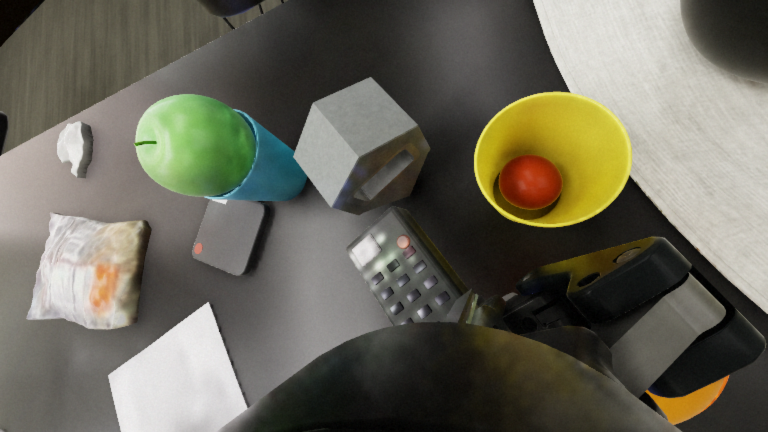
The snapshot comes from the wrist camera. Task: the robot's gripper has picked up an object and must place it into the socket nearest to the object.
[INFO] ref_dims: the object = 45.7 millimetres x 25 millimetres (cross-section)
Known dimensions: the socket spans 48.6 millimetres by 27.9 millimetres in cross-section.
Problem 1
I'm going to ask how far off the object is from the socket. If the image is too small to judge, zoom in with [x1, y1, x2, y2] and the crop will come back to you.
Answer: [170, 100, 480, 410]
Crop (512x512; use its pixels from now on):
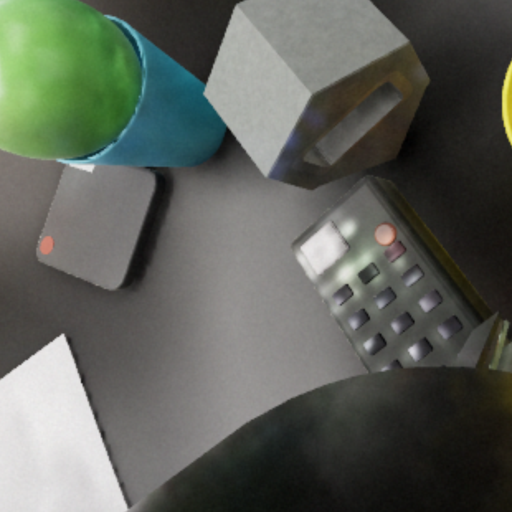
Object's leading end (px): [339, 211]
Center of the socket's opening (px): [354, 126]
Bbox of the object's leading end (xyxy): [290, 172, 386, 244]
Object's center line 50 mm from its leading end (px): [411, 315]
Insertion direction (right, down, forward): [-0.60, -0.74, 0.30]
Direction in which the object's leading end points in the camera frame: [-0.54, -0.74, 0.40]
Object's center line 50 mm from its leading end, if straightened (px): [418, 311]
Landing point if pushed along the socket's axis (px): [304, 165]

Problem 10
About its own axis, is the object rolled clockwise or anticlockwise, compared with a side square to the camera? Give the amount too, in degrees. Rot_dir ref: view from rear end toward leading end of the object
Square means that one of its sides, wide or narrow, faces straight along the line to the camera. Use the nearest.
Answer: Anticlockwise, 19°

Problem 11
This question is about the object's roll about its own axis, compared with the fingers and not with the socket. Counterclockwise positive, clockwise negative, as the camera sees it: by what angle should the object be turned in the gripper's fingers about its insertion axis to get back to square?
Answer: -10°

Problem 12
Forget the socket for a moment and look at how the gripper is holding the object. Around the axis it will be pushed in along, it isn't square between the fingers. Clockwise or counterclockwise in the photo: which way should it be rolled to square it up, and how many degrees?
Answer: clockwise, 10 degrees

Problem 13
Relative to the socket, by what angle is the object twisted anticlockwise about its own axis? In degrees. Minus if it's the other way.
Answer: 5

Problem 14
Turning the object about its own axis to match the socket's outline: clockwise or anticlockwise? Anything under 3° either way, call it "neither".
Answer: Clockwise

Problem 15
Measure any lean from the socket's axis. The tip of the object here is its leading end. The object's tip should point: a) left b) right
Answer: a

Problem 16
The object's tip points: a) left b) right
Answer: b

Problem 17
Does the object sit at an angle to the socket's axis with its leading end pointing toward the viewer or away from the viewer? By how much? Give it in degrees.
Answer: Away, 6°

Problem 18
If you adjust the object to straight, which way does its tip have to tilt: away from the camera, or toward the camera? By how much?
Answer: Toward the camera, 6 degrees
